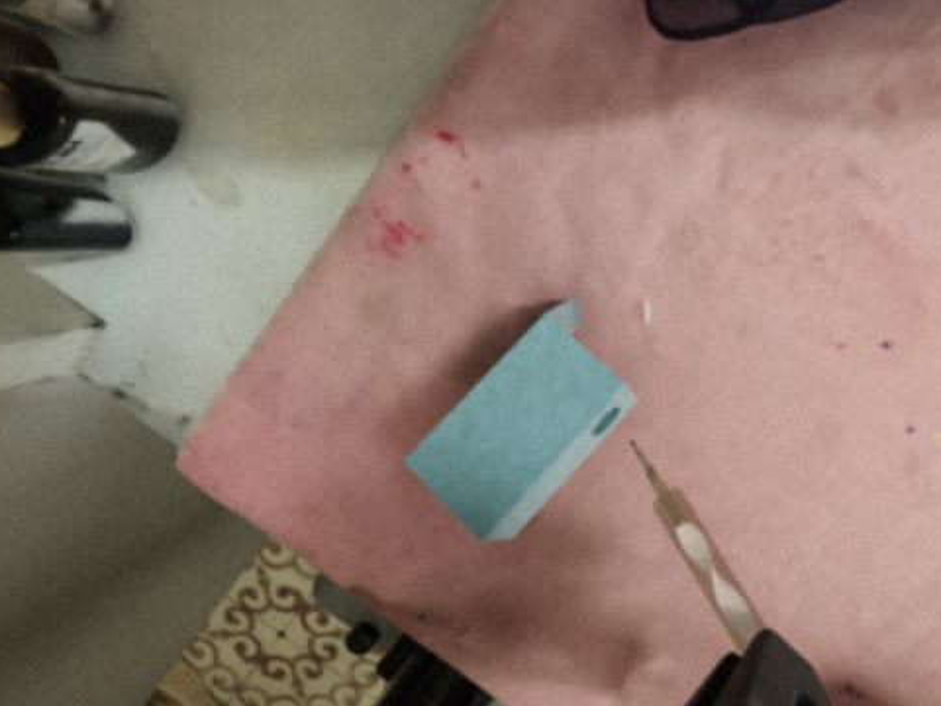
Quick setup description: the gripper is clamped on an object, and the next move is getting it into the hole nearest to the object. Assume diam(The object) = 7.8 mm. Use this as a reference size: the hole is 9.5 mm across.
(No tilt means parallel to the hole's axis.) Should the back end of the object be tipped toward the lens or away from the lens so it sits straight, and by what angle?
Away from the lens, 10.6°
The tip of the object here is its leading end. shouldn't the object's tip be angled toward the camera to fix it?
yes
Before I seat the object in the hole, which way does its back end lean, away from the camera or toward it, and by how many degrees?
Toward the camera, by 10.6 degrees.
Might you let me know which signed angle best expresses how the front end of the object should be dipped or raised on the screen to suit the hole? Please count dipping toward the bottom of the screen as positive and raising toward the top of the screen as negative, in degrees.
+14.7°
